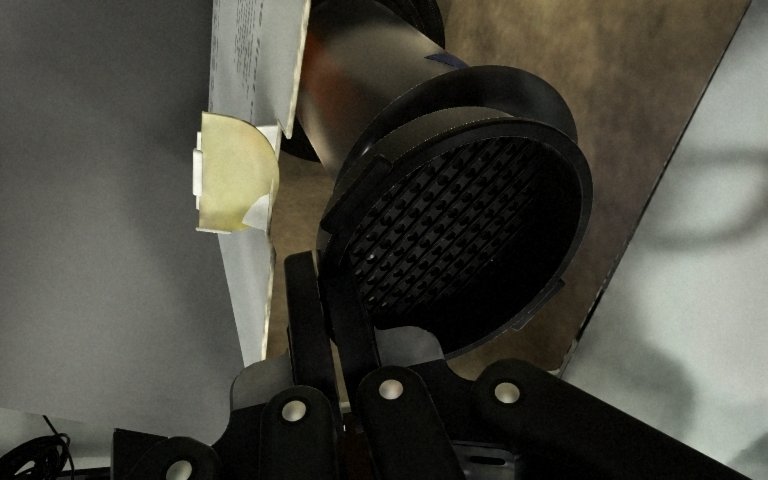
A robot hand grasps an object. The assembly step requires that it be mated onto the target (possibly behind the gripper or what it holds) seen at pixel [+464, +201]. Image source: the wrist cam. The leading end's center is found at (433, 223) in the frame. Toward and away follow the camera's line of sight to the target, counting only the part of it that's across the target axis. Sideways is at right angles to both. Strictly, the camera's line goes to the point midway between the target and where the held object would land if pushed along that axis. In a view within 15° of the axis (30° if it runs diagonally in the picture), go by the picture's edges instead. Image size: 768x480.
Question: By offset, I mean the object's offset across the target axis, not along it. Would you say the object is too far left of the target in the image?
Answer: Yes
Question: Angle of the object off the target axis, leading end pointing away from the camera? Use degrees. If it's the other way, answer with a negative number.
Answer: -1
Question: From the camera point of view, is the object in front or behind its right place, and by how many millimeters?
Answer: In front, 19.1 mm
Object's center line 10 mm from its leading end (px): (450, 245)
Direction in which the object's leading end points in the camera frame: [-0.35, -0.57, 0.74]
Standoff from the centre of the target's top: 19.6 mm
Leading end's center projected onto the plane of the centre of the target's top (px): (405, 185)
